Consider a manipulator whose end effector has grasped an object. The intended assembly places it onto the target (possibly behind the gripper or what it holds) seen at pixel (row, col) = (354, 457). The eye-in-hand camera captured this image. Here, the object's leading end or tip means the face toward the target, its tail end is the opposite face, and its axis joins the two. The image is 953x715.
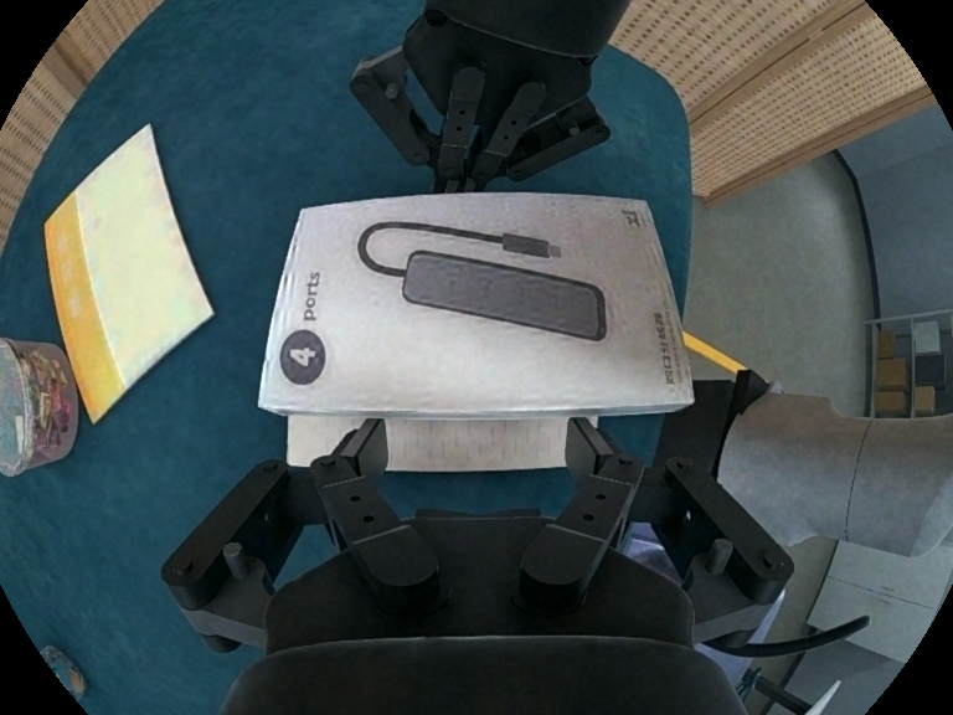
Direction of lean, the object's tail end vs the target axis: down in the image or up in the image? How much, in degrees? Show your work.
Leading end at (478, 305)
20 mm back along its center line: (478, 285)
If it were straight, that would be at (490, 297)
The difference has a component of 11.6 px up in the image
At about 2.23 px/mm, that's 11.6 / 2.23 = 5.2 mm
Its tail end leans asin(5.2 / 20) = 15° that way, so its leading end points down in the image
So: Up, 15 degrees

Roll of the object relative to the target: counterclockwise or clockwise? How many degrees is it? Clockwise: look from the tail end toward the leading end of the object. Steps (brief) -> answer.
Across its leading end, its midline runs from (296, 312) to (663, 307)
Matched to the target, that would run from (296, 310) to (663, 309)
So it's rolled about 1° counterclockwise
So: Counterclockwise, 1 degree

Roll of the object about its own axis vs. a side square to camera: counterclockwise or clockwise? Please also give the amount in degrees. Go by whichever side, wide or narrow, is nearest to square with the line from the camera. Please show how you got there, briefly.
Across its leading end, its midline runs from (296, 312) to (663, 307)
Square to the camera, that would run from (295, 316) to (662, 304)
So it's rolled about 1° clockwise
So: Clockwise, 1 degree

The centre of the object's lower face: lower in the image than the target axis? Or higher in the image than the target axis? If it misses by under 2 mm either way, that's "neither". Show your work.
Leading end at (478, 305), target at (457, 354)
Gap along the axis ≈ 54.9 mm
Pushed straight on, it lands at (457, 322)
Its miss has a component of 31.3 px up in the image
Scale that way ≈ 1.58 px/mm
Offset = 31.3 / 1.58 = 19.8 mm
So: Higher

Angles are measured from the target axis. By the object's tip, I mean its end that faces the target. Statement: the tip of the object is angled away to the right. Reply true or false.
true

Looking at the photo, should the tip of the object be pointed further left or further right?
It should be pointed further left.
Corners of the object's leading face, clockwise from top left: (315, 230), (641, 225), (680, 411), (281, 415)
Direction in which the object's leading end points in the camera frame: [0.02, 0.32, 0.95]
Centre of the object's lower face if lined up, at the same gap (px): (479, 346)
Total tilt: 21 degrees
